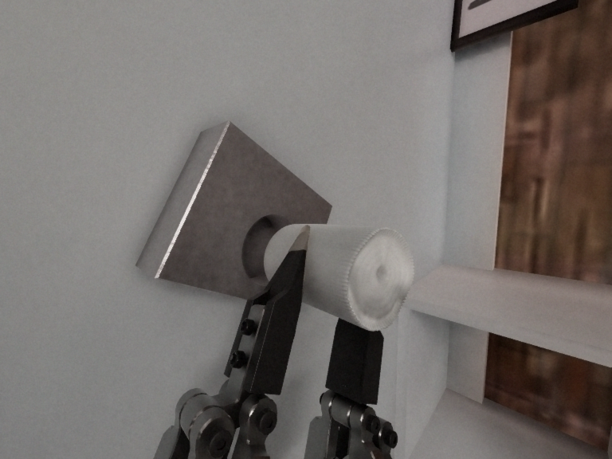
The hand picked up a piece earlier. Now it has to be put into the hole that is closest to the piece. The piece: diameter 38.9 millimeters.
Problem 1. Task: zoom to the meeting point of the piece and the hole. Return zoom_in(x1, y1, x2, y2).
zoom_in(210, 120, 480, 390)
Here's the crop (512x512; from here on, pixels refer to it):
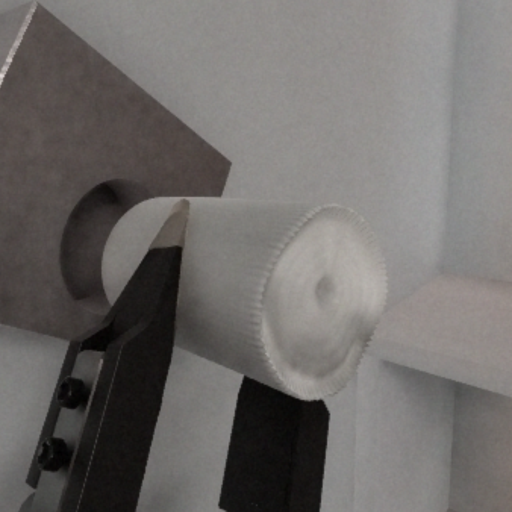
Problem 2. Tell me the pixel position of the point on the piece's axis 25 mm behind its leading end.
[208, 273]
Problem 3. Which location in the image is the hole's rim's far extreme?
[164, 257]
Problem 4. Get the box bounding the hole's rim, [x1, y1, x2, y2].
[59, 179, 165, 314]
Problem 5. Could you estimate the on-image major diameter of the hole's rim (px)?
138
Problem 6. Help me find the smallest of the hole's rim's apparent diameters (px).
103
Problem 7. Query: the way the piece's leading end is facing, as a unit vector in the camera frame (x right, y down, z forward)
[-0.56, -0.02, 0.83]
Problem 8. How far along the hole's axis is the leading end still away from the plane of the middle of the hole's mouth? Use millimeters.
12.0 mm
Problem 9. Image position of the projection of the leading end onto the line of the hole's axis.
[144, 252]
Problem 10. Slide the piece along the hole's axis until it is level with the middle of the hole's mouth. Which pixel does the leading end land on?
[130, 256]
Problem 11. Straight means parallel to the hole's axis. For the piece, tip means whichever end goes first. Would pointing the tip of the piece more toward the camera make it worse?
No
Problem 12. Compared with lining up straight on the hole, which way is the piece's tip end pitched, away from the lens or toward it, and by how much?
Away from the lens, 13°
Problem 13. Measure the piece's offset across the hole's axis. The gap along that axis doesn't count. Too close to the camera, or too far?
Too far.
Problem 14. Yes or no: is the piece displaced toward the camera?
No
